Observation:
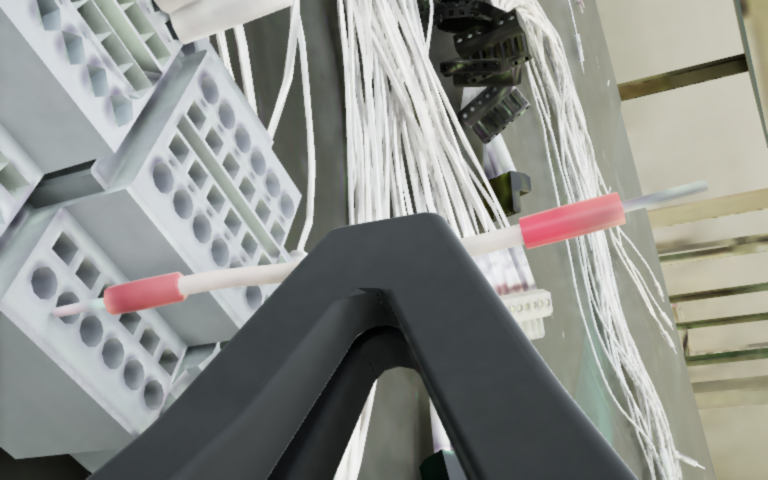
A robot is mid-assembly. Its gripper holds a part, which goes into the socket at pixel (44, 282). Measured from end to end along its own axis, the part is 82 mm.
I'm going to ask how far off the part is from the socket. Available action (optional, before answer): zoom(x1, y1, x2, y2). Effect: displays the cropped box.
zoom(0, 150, 290, 440)
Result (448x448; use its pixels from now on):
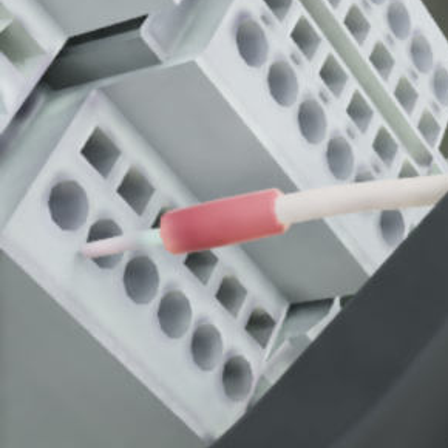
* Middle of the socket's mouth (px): (68, 204)
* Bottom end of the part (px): (85, 251)
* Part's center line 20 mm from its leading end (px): (300, 208)
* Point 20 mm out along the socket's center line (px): (255, 164)
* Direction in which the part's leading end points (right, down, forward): [-0.96, 0.19, 0.21]
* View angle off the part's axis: 57 degrees
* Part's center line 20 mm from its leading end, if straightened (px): (274, 213)
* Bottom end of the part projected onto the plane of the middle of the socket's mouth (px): (76, 253)
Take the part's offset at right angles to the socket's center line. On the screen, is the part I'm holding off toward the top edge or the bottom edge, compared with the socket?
bottom
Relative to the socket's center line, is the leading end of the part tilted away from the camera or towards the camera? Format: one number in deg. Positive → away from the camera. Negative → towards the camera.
-11
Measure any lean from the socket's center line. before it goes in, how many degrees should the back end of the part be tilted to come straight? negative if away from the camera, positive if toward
+11°
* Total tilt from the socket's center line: 11 degrees
